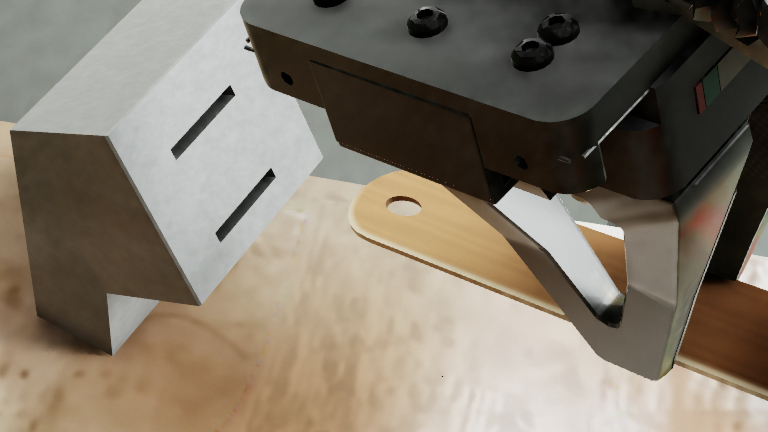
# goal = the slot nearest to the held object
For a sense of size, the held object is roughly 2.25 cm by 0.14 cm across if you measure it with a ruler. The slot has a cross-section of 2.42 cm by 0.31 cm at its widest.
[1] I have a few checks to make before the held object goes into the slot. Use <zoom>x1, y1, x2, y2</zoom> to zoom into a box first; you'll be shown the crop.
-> <zoom>150, 0, 580, 430</zoom>
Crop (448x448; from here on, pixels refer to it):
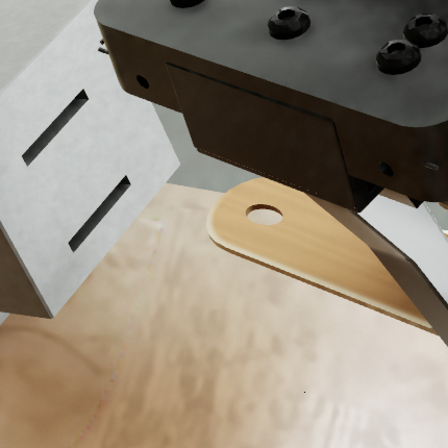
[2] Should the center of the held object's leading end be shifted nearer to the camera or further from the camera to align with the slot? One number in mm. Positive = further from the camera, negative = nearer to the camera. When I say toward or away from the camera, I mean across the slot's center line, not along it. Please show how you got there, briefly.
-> Leading end at (220, 200), slot at (100, 213)
Gap along the axis ≈ 35.5 mm
Pushed straight in, it lands at (96, 190)
Its miss has a component of 5.8 px nearer to the camera
Scale that way ≈ 2.97 px/mm
Offset = 5.8 / 2.97 = 2.0 mm
So: 2.0
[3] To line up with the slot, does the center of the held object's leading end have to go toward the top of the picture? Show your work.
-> Leading end at (220, 200), slot at (100, 213)
Gap along the axis ≈ 35.5 mm
Pushed straight in, it lands at (96, 190)
Its miss has a component of 22.3 px toward the top of the picture
Scale that way ≈ 4.43 px/mm
Offset = 22.3 / 4.43 = 5.0 mm
So: No
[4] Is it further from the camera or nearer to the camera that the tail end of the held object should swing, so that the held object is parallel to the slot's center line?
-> Further
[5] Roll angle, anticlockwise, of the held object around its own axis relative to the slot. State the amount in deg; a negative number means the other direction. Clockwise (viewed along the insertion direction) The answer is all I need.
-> 1
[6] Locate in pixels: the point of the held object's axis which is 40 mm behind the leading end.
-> (364, 254)
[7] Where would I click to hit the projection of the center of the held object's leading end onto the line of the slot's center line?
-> (223, 224)
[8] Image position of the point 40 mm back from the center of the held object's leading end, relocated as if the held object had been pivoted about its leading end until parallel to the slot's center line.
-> (378, 212)
